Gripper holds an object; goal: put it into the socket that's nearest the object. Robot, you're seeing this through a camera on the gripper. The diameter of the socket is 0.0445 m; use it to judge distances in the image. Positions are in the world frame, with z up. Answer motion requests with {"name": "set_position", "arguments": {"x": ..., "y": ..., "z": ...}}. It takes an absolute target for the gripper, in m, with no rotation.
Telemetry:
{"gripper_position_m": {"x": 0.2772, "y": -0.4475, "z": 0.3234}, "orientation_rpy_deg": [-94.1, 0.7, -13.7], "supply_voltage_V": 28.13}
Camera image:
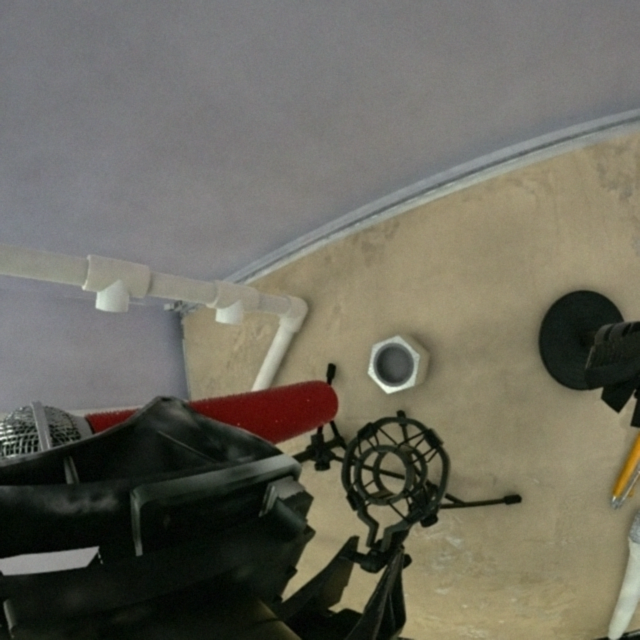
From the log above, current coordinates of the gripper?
{"x": 0.2772, "y": -0.4475, "z": 0.3234}
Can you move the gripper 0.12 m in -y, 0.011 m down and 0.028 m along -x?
{"name": "set_position", "arguments": {"x": 0.2492, "y": -0.5675, "z": 0.3124}}
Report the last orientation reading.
[-94.1, 0.7, -13.7]
